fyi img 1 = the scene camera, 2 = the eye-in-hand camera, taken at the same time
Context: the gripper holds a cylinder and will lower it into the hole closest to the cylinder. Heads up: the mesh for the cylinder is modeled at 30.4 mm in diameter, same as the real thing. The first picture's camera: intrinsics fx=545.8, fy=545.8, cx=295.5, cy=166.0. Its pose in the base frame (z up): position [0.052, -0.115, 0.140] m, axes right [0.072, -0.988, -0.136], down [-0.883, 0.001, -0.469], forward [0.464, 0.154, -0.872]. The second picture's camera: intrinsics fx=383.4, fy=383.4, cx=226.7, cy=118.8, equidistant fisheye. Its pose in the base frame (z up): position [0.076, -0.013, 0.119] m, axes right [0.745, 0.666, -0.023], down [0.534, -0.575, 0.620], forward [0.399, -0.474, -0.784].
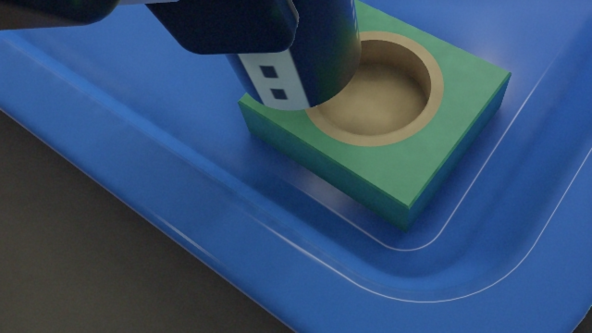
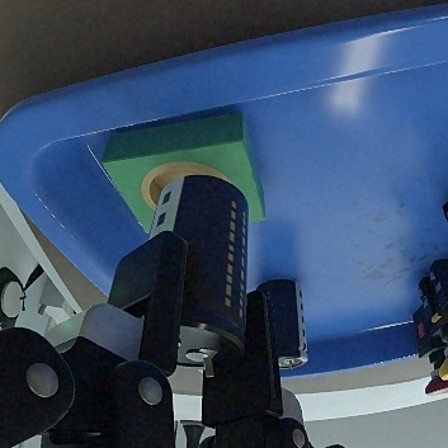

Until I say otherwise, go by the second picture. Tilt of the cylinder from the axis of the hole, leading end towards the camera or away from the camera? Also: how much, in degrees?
away, 6°

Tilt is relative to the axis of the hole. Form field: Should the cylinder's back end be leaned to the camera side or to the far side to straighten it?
The back end should be leaned 6° to the far side.

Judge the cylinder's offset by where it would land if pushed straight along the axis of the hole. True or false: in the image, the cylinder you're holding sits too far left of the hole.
False

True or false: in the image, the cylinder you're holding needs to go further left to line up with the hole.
True

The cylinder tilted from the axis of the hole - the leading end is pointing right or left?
right

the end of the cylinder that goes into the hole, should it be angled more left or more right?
left

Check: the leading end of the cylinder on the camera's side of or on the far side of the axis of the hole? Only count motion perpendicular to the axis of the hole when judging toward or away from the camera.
camera's side

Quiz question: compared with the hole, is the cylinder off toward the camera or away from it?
Toward it
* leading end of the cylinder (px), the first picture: [298, 56]
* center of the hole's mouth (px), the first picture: [370, 85]
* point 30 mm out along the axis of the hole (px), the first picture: [368, 3]
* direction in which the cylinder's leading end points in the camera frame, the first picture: [0.20, 0.38, 0.90]
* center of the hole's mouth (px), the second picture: [187, 195]
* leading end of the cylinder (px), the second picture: [203, 206]
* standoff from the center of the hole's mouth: 18.0 mm
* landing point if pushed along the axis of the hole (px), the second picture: [206, 168]
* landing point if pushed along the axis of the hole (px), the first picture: [307, 99]
